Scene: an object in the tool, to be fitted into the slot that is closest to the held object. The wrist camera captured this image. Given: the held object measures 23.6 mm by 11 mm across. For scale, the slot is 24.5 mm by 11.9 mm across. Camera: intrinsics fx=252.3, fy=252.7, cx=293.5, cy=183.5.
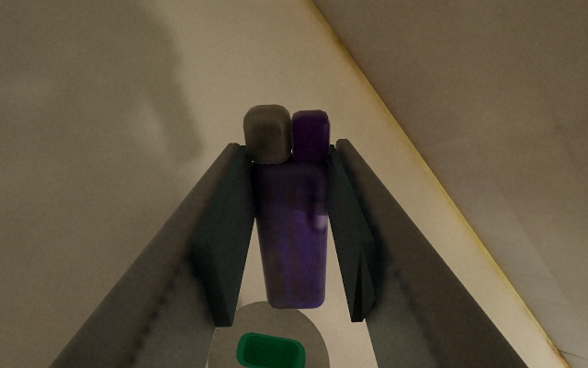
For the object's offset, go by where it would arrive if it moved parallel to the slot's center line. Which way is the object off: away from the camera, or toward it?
away
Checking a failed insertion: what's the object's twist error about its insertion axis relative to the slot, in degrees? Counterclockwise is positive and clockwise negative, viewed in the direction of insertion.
3°
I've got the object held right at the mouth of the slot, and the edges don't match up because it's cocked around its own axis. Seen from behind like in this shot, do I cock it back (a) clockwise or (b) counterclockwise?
a
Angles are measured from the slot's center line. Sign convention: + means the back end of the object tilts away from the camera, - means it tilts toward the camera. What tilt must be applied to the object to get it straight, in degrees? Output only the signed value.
+8
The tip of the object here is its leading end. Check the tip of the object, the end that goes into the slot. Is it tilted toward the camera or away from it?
Away from it
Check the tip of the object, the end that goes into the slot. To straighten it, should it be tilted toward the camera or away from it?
Toward the camera
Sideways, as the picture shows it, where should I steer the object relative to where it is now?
Further left
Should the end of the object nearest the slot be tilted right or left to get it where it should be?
left
